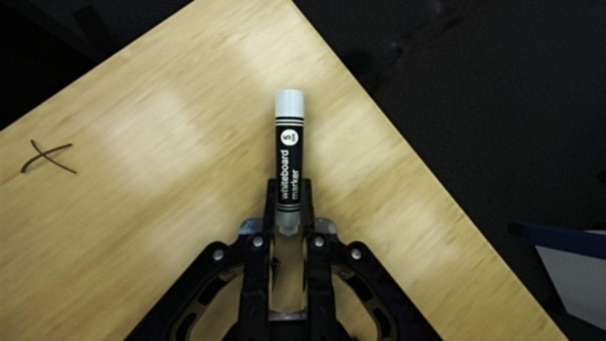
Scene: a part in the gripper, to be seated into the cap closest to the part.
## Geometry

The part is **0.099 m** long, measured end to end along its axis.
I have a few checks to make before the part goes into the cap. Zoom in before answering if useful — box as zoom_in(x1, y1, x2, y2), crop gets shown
zoom_in(220, 180, 350, 310)
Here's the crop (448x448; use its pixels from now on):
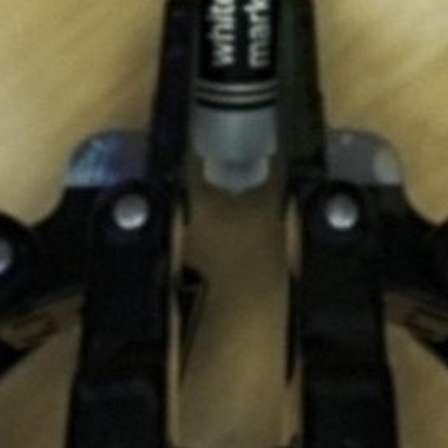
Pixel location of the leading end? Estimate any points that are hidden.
(236, 194)
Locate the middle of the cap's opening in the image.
(170, 272)
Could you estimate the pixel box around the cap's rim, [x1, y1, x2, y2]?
[138, 259, 202, 287]
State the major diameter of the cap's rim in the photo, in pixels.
65
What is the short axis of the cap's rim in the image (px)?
24
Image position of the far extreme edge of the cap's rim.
(174, 261)
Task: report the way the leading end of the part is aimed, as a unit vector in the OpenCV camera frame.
[-0.02, 0.99, 0.15]
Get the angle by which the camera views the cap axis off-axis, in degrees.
70
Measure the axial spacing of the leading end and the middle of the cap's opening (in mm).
18.4
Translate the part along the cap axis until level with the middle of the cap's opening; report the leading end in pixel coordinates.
(212, 281)
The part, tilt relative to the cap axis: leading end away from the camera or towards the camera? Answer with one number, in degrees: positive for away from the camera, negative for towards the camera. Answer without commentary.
13
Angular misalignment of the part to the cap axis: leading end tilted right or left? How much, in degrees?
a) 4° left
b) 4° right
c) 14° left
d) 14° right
d
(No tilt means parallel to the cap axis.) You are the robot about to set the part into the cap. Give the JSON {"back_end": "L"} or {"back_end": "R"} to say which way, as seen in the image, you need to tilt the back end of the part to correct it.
{"back_end": "R"}
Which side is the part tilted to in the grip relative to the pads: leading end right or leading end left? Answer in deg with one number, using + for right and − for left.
1
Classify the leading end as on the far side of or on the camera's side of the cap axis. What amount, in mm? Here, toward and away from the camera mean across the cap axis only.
1.1 mm to the far side
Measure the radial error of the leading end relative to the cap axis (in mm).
8.8
